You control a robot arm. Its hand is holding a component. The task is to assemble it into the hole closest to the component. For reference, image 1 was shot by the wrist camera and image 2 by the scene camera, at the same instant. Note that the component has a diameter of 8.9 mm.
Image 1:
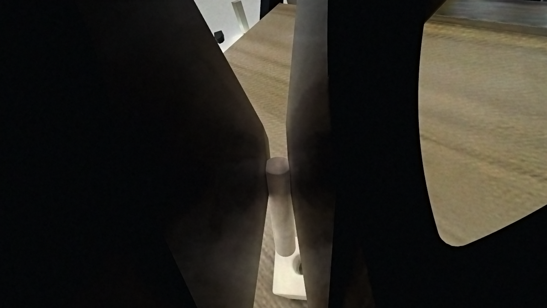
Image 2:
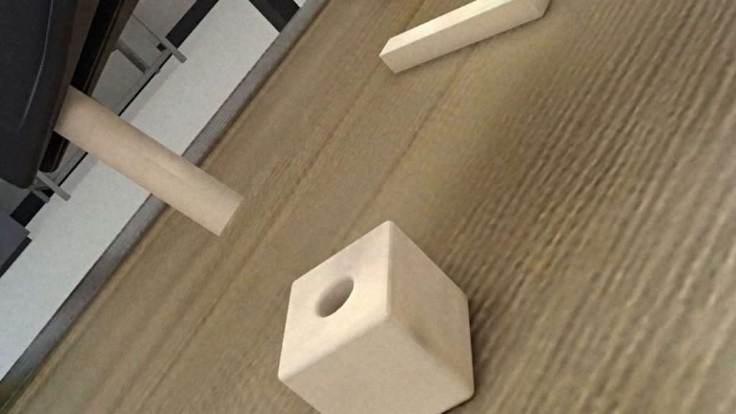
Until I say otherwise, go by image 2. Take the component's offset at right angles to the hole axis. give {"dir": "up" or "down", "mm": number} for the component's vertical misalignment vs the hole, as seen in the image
{"dir": "down", "mm": 1.8}

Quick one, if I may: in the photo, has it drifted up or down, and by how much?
Down, 1.8 mm

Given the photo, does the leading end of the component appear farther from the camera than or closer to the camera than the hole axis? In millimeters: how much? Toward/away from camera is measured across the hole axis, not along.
0.8 mm farther

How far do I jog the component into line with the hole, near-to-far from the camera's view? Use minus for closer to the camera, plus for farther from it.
-0.8 mm

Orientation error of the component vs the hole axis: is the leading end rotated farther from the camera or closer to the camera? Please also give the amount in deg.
20.9° closer

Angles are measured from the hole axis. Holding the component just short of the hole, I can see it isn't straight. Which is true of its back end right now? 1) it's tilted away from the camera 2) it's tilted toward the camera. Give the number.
1
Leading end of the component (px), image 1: (285, 247)
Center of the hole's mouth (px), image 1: (301, 264)
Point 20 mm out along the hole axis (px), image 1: (290, 255)
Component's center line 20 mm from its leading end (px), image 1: (282, 219)
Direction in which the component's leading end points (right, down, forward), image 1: [0.08, 0.78, 0.61]
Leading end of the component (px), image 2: (233, 218)
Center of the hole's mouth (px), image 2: (333, 295)
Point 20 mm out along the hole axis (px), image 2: (265, 234)
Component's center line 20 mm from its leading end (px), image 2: (144, 160)
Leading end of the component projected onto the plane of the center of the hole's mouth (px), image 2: (326, 300)
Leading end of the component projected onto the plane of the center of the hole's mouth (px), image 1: (300, 260)
